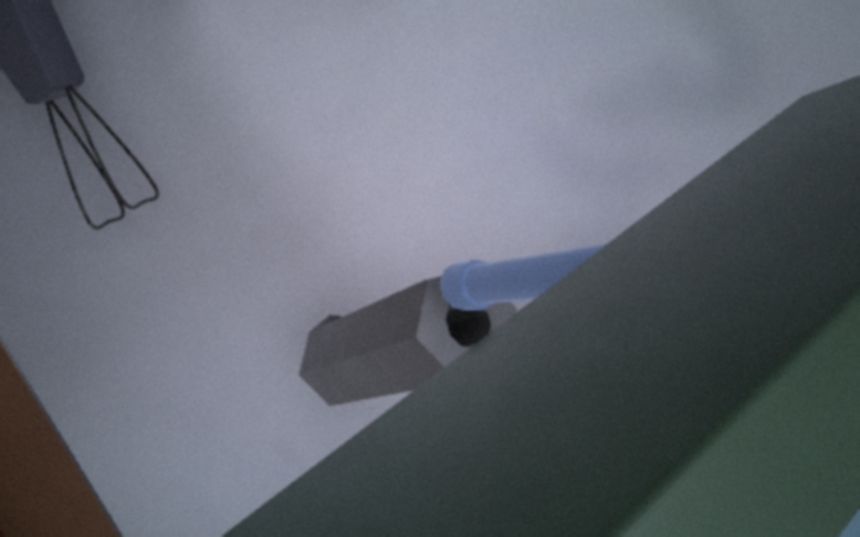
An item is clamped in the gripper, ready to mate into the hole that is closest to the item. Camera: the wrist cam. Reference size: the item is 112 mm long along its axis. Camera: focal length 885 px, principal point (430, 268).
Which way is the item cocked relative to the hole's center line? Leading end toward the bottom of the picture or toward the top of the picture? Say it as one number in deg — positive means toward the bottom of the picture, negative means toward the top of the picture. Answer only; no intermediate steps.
-6
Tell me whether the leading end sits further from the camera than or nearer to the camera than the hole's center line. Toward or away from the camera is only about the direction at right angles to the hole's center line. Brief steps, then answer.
Leading end at (459, 286), hole at (468, 322)
Gap along the axis ≈ 4.2 mm
Pushed straight in, it lands at (447, 291)
Its miss has a component of 9.2 px nearer to the camera
Scale that way ≈ 5.57 px/mm
Offset = 9.2 / 5.57 = 1.7 mm
=> Nearer
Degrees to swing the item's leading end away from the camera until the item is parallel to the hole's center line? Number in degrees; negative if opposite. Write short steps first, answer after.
If it were straight, the item would be seen about 29° from end-on
It's seen about 23° from end-on
Its rear end leans 29 - 23 = 6° nearer to the camera, so its leading end points further from the camera
=> -6
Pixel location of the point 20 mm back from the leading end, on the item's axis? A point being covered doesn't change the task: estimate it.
(518, 279)
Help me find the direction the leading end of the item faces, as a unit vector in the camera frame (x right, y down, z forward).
[-0.36, 0.07, 0.93]
